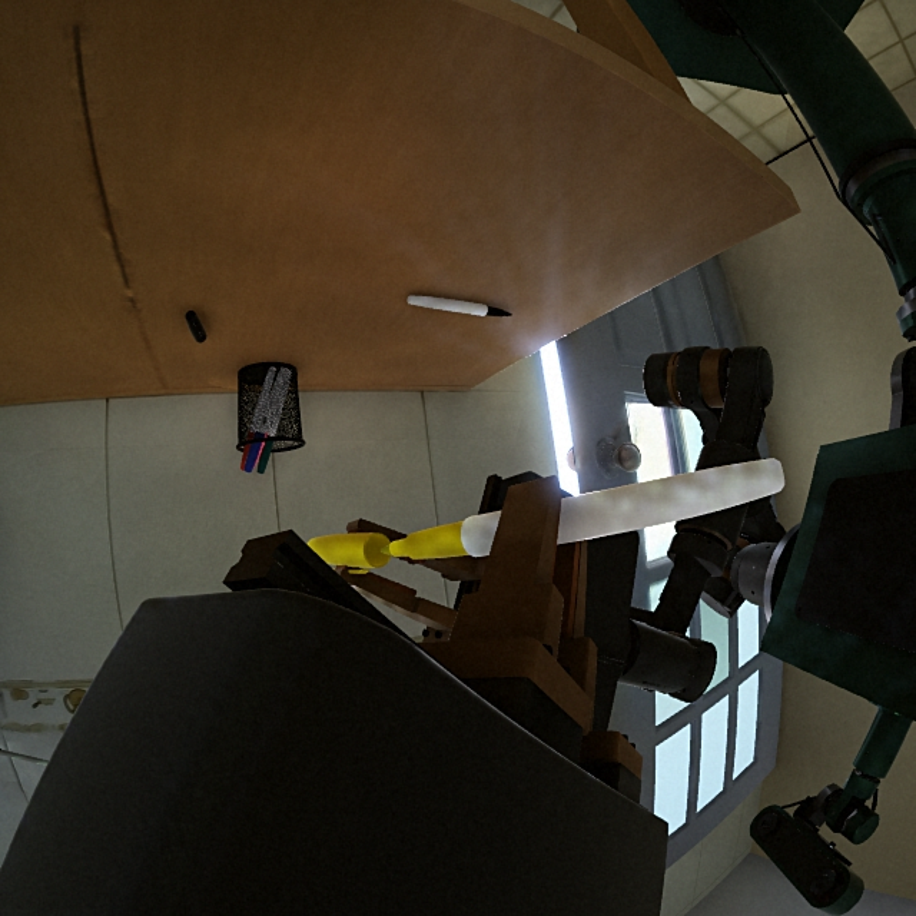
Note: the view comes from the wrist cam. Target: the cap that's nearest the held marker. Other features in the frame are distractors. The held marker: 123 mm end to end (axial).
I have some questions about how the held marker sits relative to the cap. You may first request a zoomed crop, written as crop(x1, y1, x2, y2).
crop(310, 460, 490, 640)
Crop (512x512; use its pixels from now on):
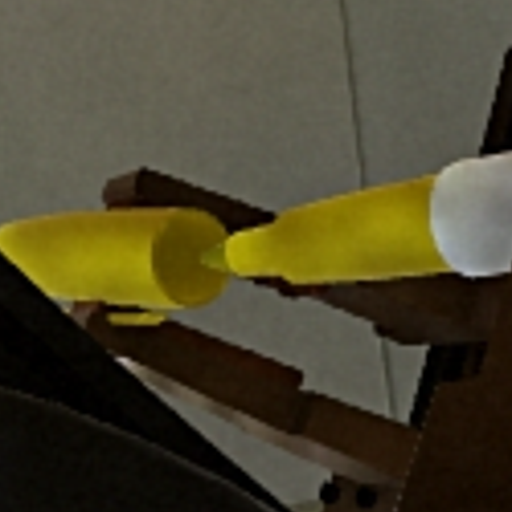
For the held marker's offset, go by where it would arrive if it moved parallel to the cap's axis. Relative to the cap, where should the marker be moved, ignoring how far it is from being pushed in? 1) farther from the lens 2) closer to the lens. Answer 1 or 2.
1
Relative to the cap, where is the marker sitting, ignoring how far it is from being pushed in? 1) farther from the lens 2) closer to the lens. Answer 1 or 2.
2
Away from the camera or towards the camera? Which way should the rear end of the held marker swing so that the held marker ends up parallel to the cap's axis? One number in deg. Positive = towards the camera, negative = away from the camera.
13
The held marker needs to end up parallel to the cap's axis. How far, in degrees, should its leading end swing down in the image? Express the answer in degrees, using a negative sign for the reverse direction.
-6
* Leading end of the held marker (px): (202, 259)
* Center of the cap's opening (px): (192, 258)
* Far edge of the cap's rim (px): (228, 258)
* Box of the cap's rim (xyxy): [155, 214, 228, 301]
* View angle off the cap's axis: 34 deg
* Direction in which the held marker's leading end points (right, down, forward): [-0.83, 0.23, 0.52]
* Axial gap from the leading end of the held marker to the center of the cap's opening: 15 mm
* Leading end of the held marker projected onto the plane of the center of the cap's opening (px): (134, 258)
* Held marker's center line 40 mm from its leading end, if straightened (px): (441, 260)
